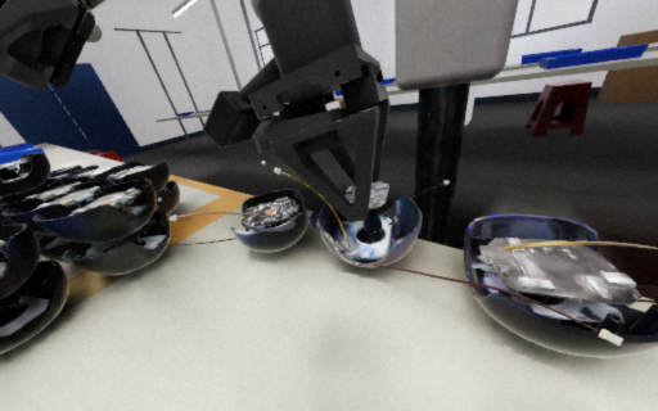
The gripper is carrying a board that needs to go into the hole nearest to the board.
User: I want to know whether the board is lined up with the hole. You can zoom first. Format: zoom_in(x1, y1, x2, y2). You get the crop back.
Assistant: zoom_in(300, 170, 430, 300)
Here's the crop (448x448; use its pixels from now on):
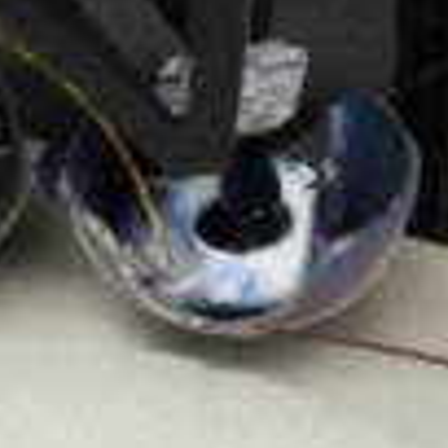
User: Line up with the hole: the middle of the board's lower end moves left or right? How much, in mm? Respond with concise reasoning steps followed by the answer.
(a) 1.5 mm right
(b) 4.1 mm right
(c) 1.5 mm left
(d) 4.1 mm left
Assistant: Bottom at (252, 198), hole at (238, 222)
Gap along the axis ≈ 5.2 mm
Pushed straight in, it lands at (253, 213)
Its miss has a component of 15.9 px right
Scale that way ≈ 3.84 px/mm
Offset = 15.9 / 3.84 = 4.1 mm
Answer: d
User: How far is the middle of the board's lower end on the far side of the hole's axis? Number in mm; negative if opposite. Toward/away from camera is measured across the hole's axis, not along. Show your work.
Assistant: Bottom at (252, 198), hole at (238, 222)
Gap along the axis ≈ 5.2 mm
Pushed straight in, it lands at (253, 213)
Its miss has a component of 8.1 px farther from the camera
Scale that way ≈ 2.35 px/mm
Offset = 8.1 / 2.35 = 3.4 mm
Answer: 3.4
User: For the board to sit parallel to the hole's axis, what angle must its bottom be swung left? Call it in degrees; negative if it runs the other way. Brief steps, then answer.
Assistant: Bottom at (252, 198)
10 mm back along its center line: (244, 165)
If it were straight, that would be at (250, 166)
The difference has a component of 6.0 px left
At about 3.96 px/mm, that's 6.0 / 3.96 = 1.5 mm
Its back end leans asin(1.5 / 10) = 9° that way, so its bottom points right
Answer: 9
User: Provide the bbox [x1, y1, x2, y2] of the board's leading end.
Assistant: [222, 181, 283, 215]
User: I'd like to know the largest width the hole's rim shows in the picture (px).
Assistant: 92 px
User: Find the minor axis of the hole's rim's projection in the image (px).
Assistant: 57 px
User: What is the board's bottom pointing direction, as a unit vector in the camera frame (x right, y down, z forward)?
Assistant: [0.29, 0.87, 0.39]
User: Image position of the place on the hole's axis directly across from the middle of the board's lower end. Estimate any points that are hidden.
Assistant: (237, 206)
